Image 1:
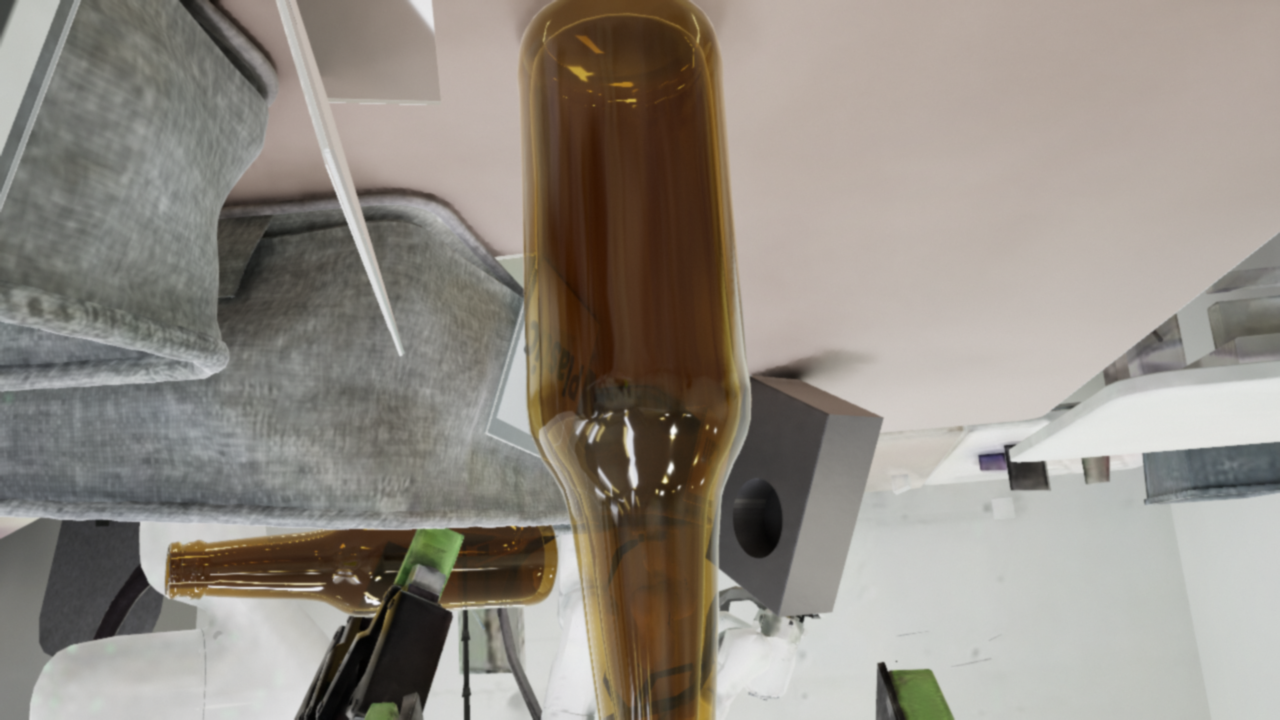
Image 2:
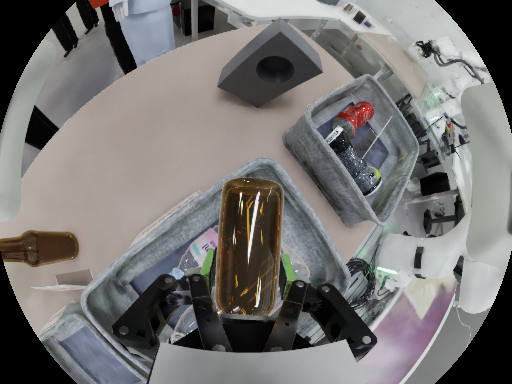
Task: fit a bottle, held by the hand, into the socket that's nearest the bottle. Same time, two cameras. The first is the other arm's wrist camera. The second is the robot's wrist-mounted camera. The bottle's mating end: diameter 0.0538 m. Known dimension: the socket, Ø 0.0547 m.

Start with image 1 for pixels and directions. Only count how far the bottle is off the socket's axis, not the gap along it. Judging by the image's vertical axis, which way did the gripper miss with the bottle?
Down

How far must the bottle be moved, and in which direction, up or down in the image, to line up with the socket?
20.7 mm up

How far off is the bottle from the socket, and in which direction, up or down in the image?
20.7 mm down

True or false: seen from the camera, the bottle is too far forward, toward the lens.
True

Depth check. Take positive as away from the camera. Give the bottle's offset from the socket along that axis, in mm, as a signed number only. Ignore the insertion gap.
-22.0
